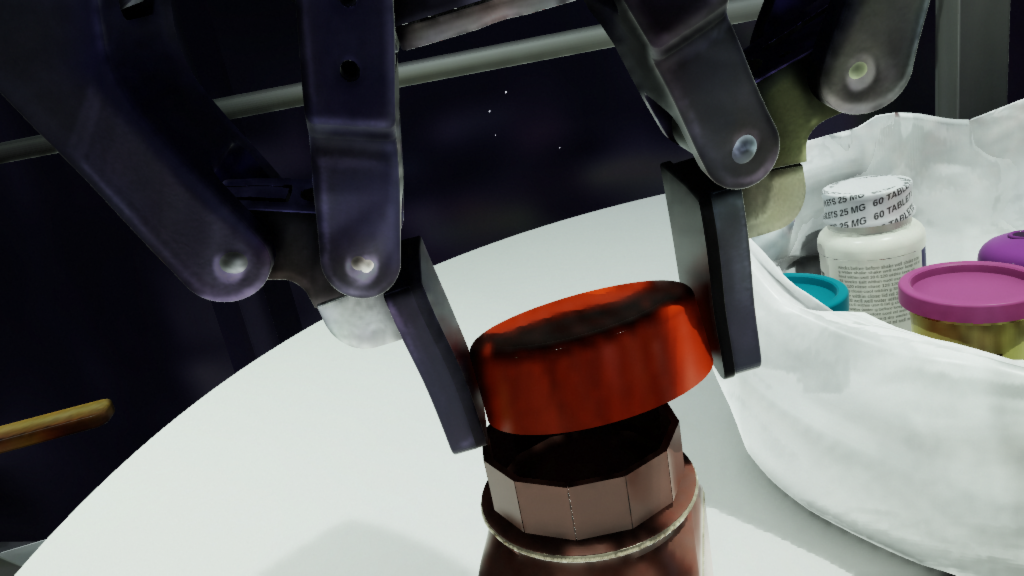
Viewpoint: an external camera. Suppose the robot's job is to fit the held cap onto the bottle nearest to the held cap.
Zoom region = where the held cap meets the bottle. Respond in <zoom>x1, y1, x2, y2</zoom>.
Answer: <zoom>460, 186, 850, 576</zoom>
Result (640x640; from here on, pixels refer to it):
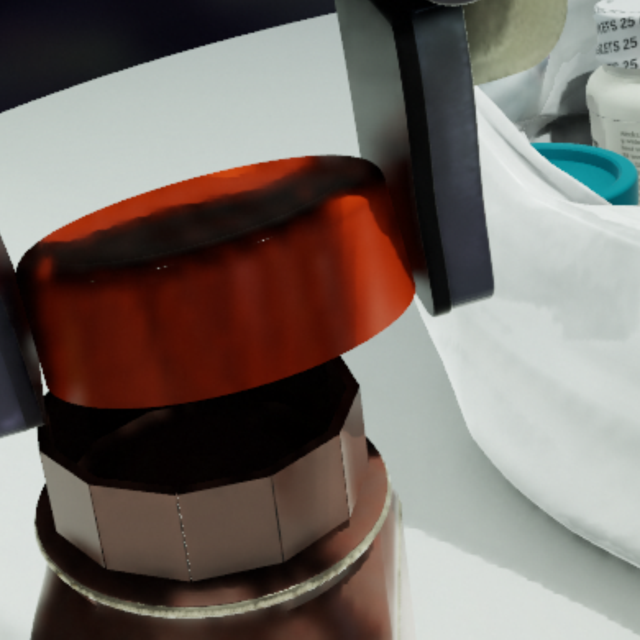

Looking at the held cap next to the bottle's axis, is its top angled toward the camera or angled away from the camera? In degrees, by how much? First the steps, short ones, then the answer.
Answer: If it were straight, the held cap would be seen about 63° from end-on
It's seen about 72° from end-on
Its top leans 72 - 63 = 9° away from the camera, so its bottom points toward the camera
Answer: 9 degrees away

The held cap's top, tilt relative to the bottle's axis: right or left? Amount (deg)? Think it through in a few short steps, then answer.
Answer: Bottom at [226, 327]
10 mm back along its center line: [203, 246]
If it were straight, that would be at [213, 248]
The difference has a component of 9.2 px left
At about 8.76 px/mm, that's 9.2 / 8.76 = 1.1 mm
Its top leans asin(1.1 / 10) = 6° that way, so its bottom points right
Answer: 6 degrees left

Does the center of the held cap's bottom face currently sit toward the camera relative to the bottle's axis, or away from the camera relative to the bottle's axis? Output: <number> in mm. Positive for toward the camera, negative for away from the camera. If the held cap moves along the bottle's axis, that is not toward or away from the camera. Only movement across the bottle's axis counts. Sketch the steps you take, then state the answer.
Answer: Bottom at [226, 327], bottle at [192, 395]
Gap along the axis ≈ 6.6 mm
Pushed straight on, it lands at [233, 376]
Its miss has a component of 11.9 px away from the camera
Scale that way ≈ 4.25 px/mm
Offset = 11.9 / 4.25 = 2.8 mm
Answer: -2.8
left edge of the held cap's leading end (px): [45, 373]
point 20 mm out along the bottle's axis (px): [164, 237]
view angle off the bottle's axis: 60 degrees
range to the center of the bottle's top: 13.8 cm
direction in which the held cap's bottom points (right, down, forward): [0.28, 0.95, 0.15]
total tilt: 10 degrees
